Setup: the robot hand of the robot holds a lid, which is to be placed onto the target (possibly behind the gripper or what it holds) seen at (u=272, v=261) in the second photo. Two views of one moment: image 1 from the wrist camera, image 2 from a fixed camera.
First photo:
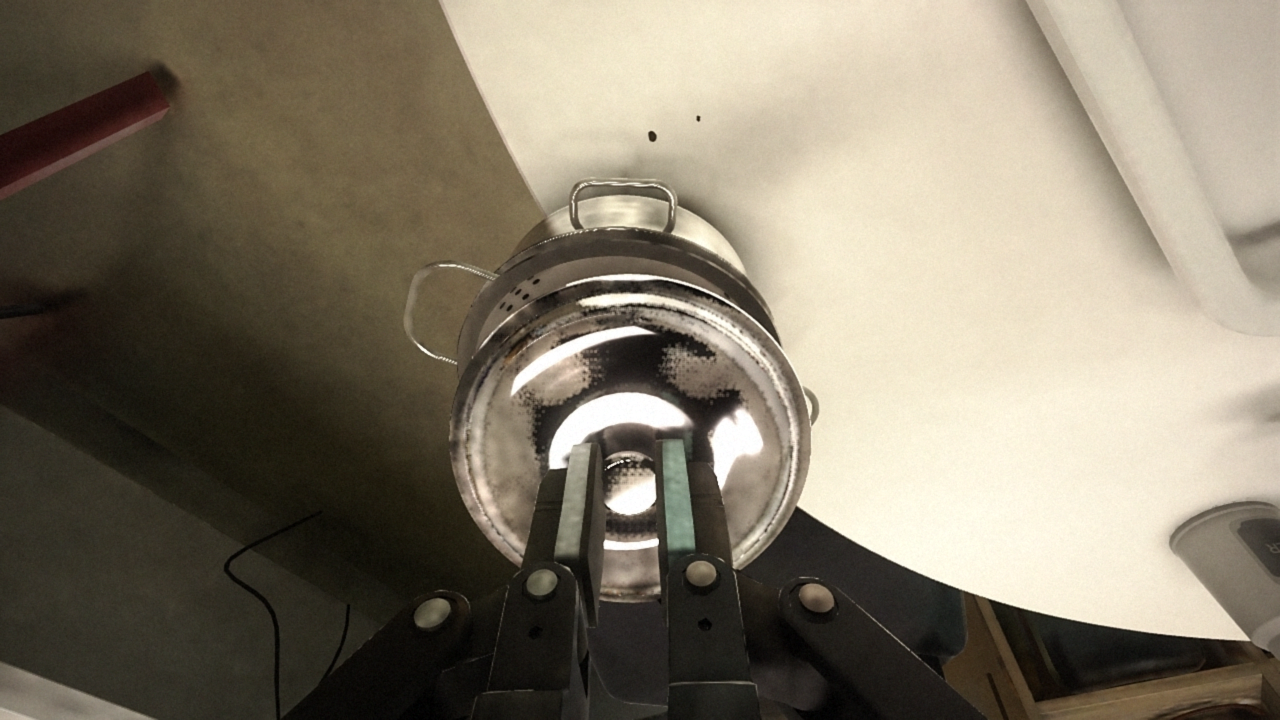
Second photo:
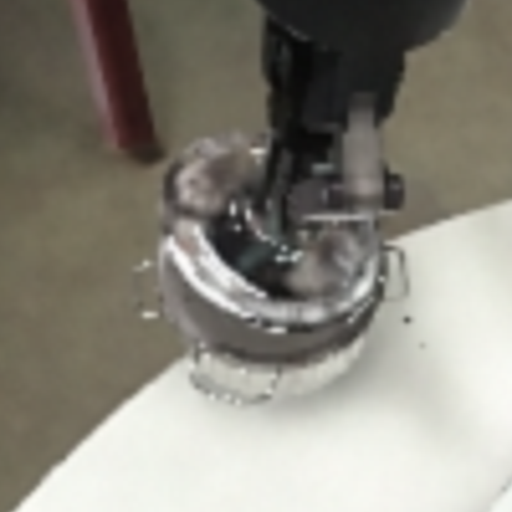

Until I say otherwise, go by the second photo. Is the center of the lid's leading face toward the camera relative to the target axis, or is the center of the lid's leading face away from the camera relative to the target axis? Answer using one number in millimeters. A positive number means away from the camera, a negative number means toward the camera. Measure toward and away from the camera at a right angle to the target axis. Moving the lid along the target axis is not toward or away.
-4.0
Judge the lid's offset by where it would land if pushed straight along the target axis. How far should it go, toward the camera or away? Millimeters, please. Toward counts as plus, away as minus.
-4.0 mm
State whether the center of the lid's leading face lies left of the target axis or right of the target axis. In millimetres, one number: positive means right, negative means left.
+1.8
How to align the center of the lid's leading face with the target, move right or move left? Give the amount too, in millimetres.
left, 1.8 mm
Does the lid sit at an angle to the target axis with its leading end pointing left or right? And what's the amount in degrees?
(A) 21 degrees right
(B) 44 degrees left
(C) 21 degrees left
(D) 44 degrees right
C
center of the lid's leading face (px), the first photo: [630, 452]
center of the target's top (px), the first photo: [620, 385]
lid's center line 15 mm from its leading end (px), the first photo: [628, 480]
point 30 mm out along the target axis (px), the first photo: [615, 459]
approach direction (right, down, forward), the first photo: [0.03, -0.63, 0.77]
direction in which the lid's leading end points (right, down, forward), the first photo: [0.01, -0.32, 0.95]
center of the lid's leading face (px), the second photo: [274, 230]
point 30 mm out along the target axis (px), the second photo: [269, 220]
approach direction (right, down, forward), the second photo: [-0.05, 0.42, 0.91]
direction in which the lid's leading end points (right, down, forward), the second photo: [-0.40, 0.41, 0.82]
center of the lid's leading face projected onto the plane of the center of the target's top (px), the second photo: [276, 269]
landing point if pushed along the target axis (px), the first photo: [633, 382]
